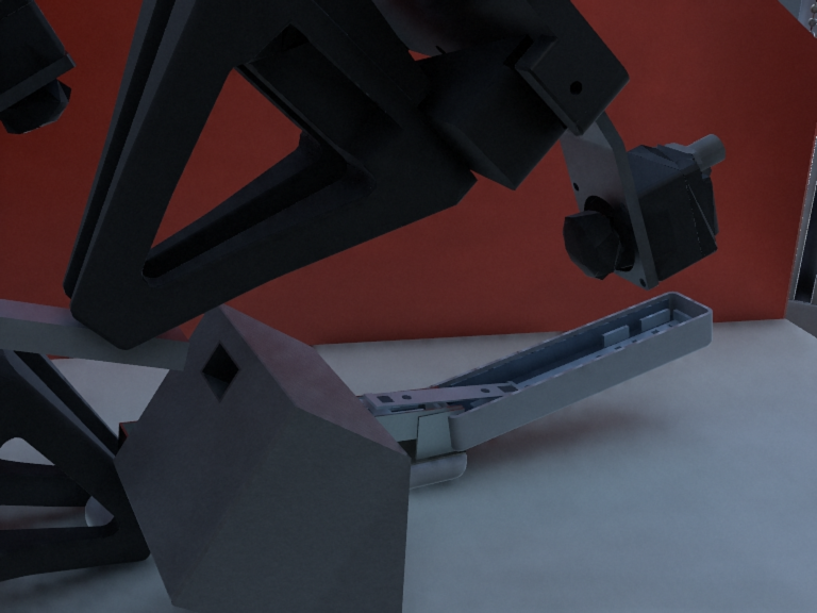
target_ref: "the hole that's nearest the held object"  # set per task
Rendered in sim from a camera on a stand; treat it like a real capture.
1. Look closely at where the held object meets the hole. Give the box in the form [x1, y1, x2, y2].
[0, 90, 400, 490]
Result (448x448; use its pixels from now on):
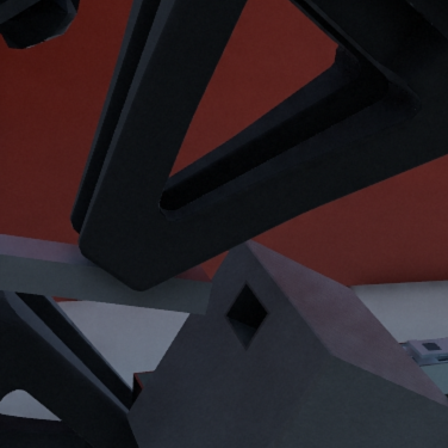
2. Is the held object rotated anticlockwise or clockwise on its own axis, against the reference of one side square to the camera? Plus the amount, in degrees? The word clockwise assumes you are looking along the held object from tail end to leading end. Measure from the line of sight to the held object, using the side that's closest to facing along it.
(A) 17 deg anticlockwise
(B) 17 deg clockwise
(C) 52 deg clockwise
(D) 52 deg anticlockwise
B
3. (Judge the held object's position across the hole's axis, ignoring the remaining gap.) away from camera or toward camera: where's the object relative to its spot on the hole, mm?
toward camera, 2.2 mm
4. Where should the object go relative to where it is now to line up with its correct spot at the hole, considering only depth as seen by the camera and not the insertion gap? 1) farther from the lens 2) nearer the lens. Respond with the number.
1
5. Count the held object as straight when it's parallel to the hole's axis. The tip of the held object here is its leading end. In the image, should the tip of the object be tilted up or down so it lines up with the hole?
down
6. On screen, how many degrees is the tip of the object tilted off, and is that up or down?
16°, up
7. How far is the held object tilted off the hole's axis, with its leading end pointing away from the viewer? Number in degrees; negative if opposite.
-9
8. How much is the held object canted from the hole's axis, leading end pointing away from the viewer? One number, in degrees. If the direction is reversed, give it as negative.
-9
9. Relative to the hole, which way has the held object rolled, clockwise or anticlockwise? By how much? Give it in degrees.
4 deg anticlockwise
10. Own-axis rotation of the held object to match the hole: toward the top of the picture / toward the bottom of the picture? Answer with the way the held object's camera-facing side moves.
Down
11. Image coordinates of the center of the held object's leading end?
(201, 288)
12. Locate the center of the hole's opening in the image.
(246, 314)
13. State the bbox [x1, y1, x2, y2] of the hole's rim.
[225, 283, 267, 347]
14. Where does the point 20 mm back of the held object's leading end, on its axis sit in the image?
(95, 273)
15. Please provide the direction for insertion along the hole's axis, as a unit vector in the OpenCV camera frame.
[0.72, 0.40, 0.57]
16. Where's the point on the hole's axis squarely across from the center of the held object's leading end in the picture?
(194, 291)
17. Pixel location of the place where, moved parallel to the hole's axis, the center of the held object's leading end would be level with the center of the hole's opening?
(253, 311)
